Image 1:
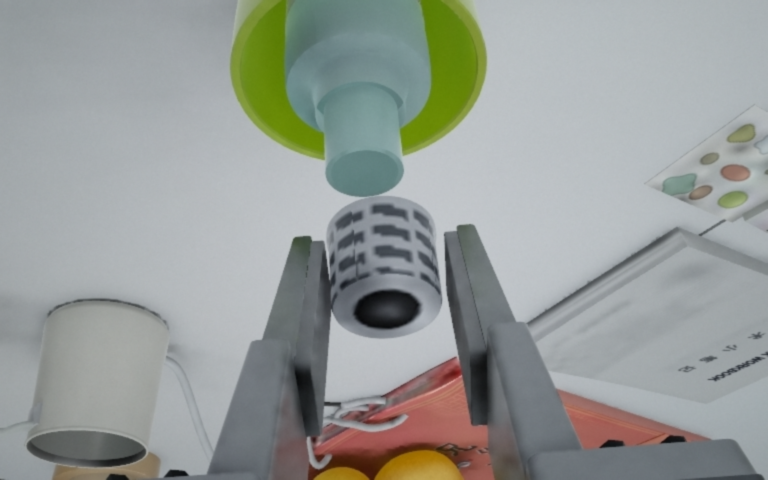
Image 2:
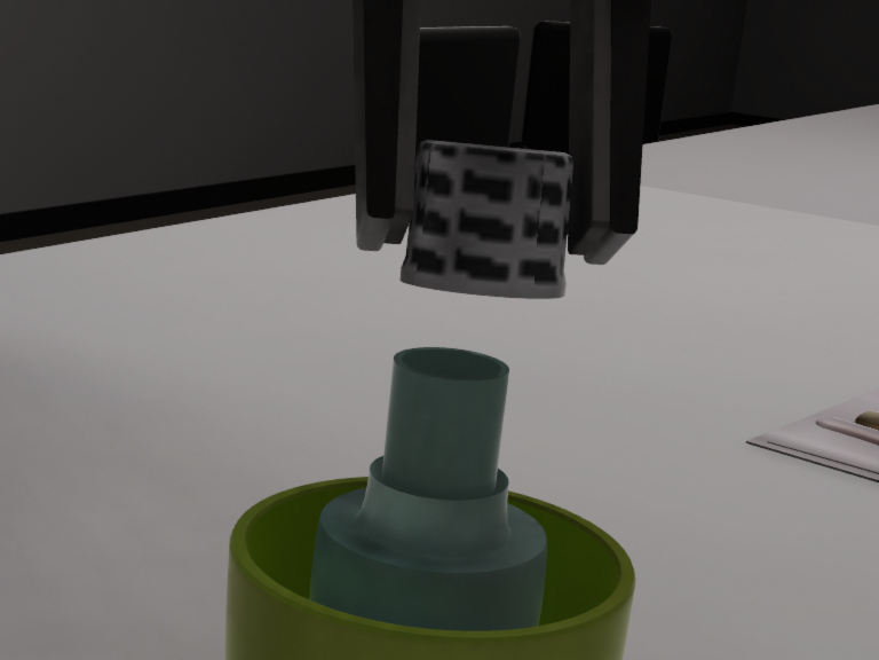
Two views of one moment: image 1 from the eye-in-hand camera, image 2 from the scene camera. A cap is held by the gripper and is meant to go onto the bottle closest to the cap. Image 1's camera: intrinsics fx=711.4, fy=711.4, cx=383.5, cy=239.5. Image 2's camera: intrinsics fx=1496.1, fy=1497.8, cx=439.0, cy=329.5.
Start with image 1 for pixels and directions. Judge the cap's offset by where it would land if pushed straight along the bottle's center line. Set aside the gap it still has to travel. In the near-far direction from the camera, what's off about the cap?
It's too far from the camera.
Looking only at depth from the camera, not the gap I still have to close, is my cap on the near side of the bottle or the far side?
It's on the far side.
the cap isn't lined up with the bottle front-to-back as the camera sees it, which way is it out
back, away from the camera
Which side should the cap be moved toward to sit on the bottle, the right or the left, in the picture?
left
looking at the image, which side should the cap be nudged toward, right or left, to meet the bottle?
left
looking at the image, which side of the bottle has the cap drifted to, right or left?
right
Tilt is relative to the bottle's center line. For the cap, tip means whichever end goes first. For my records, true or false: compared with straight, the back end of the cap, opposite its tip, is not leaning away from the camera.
True
